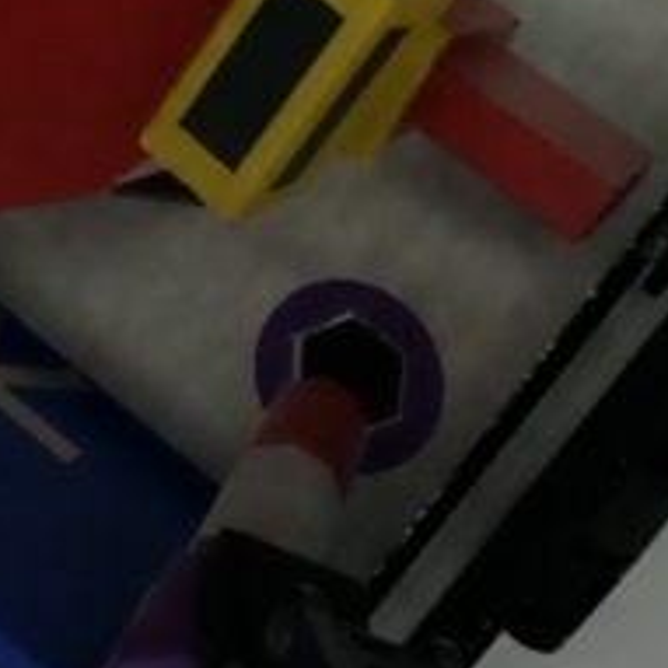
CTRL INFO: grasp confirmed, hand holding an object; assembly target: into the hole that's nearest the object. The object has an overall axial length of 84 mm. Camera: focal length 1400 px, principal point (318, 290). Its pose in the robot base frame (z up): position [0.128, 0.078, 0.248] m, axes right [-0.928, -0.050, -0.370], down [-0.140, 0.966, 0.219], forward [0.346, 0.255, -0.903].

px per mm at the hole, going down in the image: 5.9
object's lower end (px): (329, 399)
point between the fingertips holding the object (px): (231, 646)
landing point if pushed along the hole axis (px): (334, 395)

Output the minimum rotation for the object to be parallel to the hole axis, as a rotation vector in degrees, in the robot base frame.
[7, 10, 0]

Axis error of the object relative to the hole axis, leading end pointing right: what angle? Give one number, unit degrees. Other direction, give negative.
-10

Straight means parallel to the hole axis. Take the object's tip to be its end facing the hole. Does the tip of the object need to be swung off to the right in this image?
Yes.

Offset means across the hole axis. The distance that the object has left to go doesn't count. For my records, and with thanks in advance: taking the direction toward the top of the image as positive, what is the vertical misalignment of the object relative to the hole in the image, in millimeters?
-3.1 mm

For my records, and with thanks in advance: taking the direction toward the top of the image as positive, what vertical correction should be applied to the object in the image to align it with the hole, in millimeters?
+3.1 mm
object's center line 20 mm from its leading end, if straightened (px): (281, 437)
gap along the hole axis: 2.1 mm

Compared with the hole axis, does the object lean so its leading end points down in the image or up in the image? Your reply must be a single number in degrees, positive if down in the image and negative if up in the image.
-7

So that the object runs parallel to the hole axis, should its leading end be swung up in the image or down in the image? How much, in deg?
7° down

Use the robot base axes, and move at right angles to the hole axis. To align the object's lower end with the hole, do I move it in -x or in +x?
-x
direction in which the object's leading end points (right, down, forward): [0.21, -0.35, 0.91]
